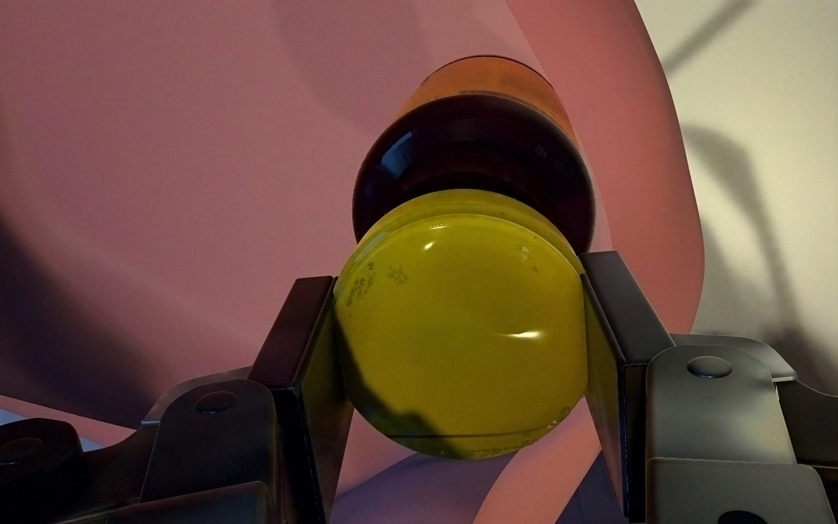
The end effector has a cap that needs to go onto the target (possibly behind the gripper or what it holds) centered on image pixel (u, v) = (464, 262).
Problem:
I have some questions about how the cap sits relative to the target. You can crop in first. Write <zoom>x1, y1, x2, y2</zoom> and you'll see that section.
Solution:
<zoom>300, 100, 650, 450</zoom>
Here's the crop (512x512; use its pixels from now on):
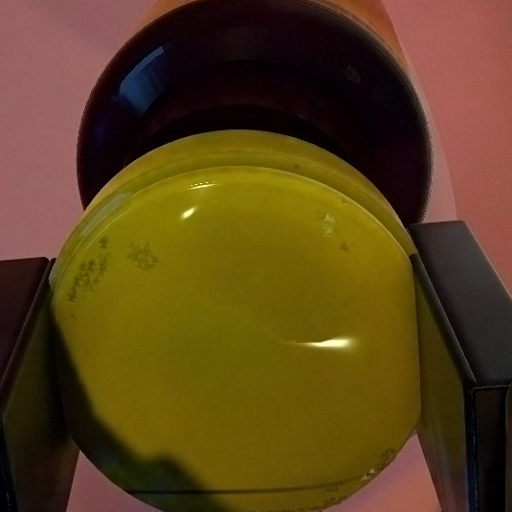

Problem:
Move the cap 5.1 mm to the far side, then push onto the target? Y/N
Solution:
No. That move goes the wrong way. Tilt the cap's rear end 3 degrees left, pivoting on its leading end. Shift the cap 5.1 mm to the near side. Then guide it straight on.
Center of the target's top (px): (240, 238)
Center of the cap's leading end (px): (238, 305)
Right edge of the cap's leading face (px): (417, 330)
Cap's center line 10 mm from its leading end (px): (237, 342)
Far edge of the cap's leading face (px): (214, 462)
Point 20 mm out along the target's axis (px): (229, 308)
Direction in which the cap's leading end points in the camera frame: [0.06, -0.33, 0.94]
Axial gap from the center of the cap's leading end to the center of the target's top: 7.6 mm
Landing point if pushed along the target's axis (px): (242, 279)
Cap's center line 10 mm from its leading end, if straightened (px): (232, 344)
